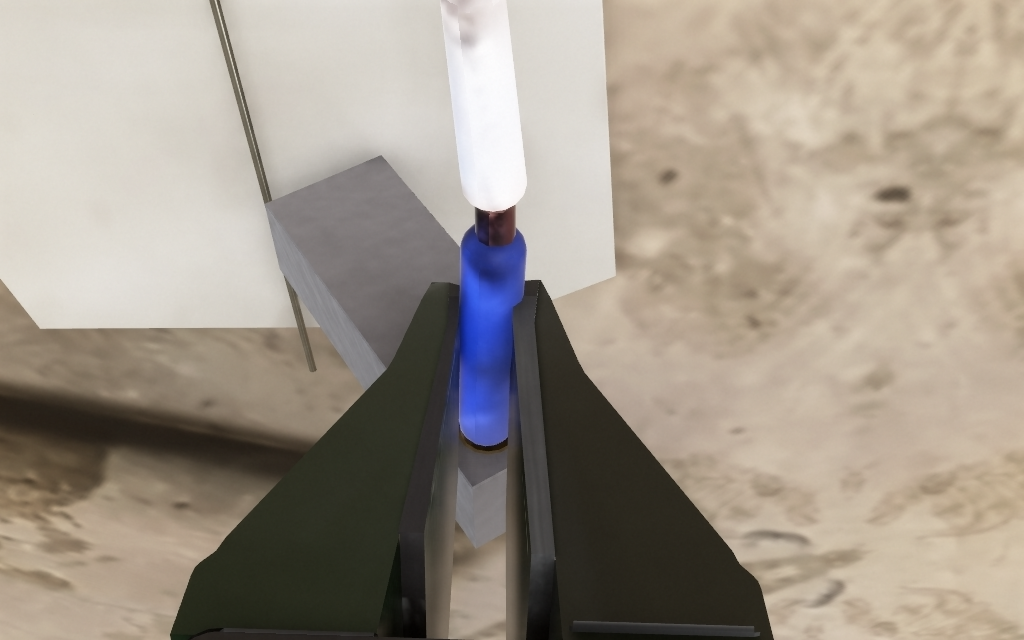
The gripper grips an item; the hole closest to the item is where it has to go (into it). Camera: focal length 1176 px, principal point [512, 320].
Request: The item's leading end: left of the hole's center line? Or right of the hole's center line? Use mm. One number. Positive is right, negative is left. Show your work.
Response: Leading end at [487, 429], hole at [489, 426]
Gap along the axis ≈ 5.6 mm
Pushed straight in, it lands at [487, 446]
Its miss has a component of 2.9 px left
Scale that way ≈ 5.41 px/mm
Offset = 2.9 / 5.41 = 0.5 mm
=> -0.5
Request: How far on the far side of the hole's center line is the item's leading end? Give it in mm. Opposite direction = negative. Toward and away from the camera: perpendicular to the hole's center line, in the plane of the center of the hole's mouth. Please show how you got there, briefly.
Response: Leading end at [487, 429], hole at [489, 426]
Gap along the axis ≈ 5.6 mm
Pushed straight in, it lands at [487, 446]
Its miss has a component of 20.3 px toward the camera
Scale that way ≈ 4.47 px/mm
Offset = 20.3 / 4.47 = 4.5 mm
=> -4.5
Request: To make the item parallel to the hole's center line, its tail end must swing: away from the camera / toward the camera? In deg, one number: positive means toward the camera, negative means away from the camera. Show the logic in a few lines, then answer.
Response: If it were straight, the item would be seen about 35° from end-on
It's seen about 33° from end-on
Its tail end leans 35 - 33 = 2° toward the camera, so its leading end points away from the camera
=> -2
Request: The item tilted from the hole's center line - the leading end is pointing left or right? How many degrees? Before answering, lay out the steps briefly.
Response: Leading end at [487, 429]
50 mm back along its center line: [481, 242]
If it were straight, that would be at [478, 234]
The difference has a component of 2.1 px right
At about 6.8 px/mm, that's 2.1 / 6.8 = 0.3 mm
Its tail end leans asin(0.3 / 50) = 0° that way
=> 0°
